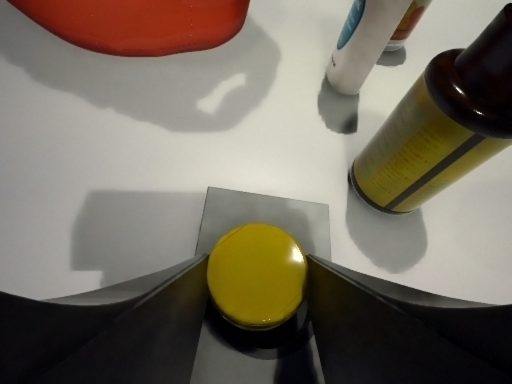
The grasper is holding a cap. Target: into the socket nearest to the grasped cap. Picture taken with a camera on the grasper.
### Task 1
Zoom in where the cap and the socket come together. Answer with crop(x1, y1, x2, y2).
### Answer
crop(100, 154, 330, 384)
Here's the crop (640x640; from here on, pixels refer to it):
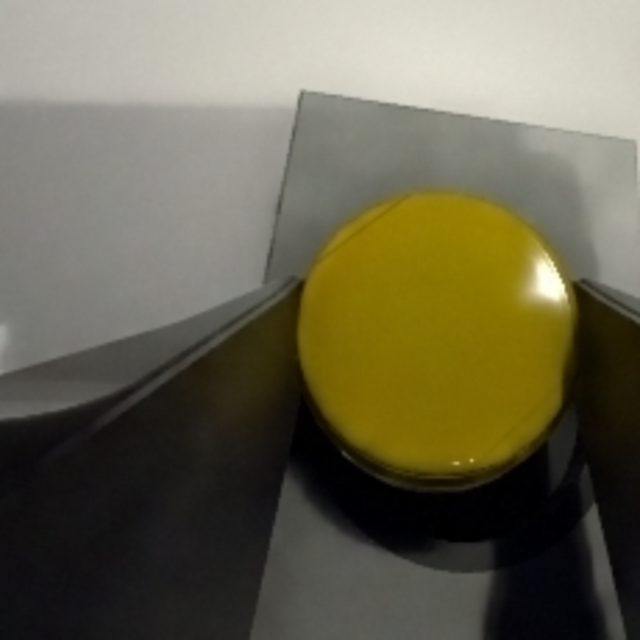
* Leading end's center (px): (436, 348)
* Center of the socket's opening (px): (465, 384)
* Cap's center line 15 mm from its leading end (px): (439, 318)
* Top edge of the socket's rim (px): (462, 251)
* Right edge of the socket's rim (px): (597, 388)
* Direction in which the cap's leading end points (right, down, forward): [-0.03, 0.53, 0.85]
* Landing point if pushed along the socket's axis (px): (431, 354)
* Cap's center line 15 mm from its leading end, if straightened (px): (454, 323)
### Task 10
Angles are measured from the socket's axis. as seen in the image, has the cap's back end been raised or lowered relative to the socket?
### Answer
it's been raised.
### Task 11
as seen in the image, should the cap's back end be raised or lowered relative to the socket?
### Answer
it should be lowered.
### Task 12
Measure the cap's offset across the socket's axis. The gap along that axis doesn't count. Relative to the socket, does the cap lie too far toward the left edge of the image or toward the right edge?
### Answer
It lies too far toward the left edge.
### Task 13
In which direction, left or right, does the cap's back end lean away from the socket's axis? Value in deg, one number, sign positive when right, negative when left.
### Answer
-8
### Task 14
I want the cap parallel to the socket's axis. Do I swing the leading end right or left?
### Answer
Left
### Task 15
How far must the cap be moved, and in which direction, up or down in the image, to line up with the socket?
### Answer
4.5 mm down
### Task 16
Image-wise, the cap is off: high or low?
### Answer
High
